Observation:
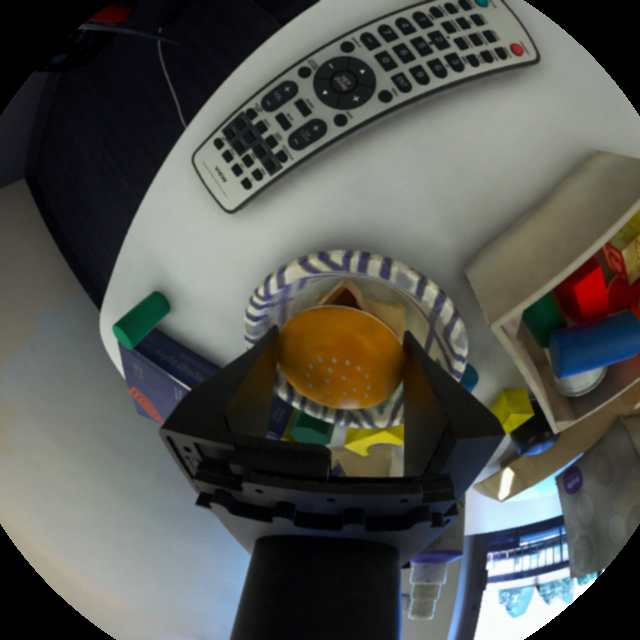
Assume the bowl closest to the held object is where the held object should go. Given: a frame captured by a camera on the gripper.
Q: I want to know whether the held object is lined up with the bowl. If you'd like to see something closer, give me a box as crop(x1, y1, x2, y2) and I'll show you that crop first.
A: crop(180, 110, 570, 500)
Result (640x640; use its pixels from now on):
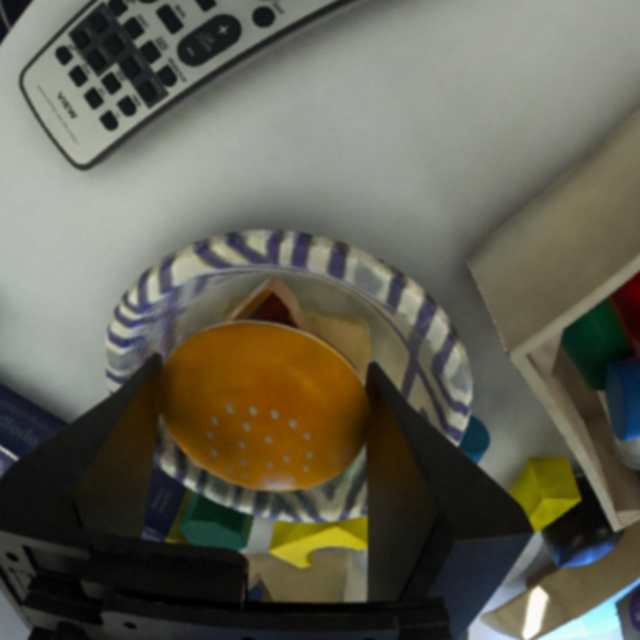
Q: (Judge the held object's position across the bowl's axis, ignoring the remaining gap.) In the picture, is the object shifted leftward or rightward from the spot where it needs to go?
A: It's shifted leftward.
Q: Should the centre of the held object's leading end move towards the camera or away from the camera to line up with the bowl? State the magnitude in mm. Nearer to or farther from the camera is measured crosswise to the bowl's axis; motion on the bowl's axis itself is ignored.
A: away, 16.5 mm
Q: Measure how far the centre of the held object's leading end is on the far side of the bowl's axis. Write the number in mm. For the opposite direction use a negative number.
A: -16.5
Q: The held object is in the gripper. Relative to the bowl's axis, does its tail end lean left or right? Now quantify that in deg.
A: right, 1°
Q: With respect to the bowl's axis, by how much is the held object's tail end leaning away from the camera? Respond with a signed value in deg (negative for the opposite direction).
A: 1
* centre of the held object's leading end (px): [263, 404]
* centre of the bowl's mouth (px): [275, 420]
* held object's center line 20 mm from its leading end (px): [251, 447]
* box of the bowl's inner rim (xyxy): [119, 264, 448, 514]
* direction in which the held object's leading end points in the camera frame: [0.24, -0.59, 0.77]
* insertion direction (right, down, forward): [0.26, -0.57, 0.78]
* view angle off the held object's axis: 45°
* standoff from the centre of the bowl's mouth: 9.6 mm
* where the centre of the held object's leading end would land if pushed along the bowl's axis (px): [269, 386]
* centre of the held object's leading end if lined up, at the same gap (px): [271, 438]
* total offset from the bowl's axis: 17.5 mm
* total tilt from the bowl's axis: 1°
